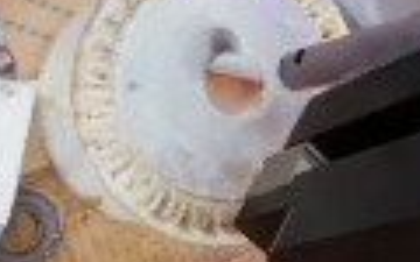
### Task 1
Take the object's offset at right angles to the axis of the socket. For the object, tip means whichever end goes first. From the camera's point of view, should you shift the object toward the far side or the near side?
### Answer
The far side
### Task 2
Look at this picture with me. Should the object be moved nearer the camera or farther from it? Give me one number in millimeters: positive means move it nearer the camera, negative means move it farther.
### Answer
-7 mm
